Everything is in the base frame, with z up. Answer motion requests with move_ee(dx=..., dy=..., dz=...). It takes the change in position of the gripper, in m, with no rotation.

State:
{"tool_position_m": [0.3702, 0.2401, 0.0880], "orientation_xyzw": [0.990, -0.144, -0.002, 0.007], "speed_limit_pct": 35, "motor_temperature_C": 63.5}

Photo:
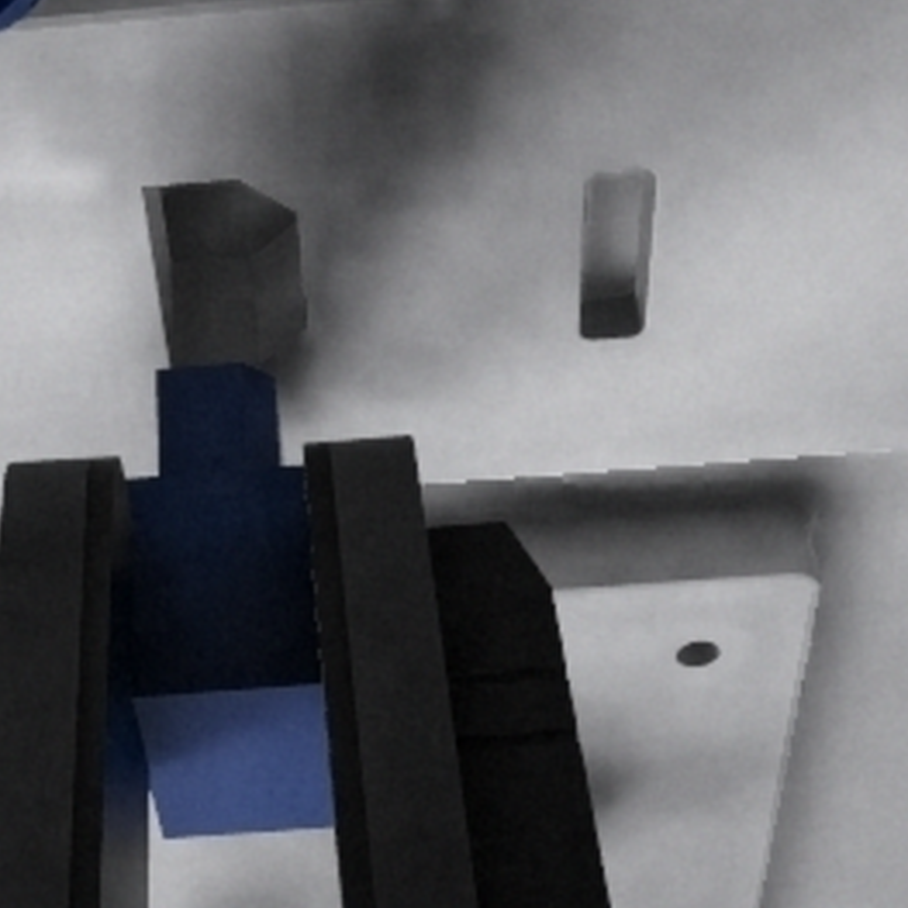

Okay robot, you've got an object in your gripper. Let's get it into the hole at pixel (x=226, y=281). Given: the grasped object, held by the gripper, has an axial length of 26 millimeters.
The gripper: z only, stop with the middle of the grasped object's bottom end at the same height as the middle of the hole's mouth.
move_ee(dx=0.0000, dy=0.0000, dz=-0.0049)
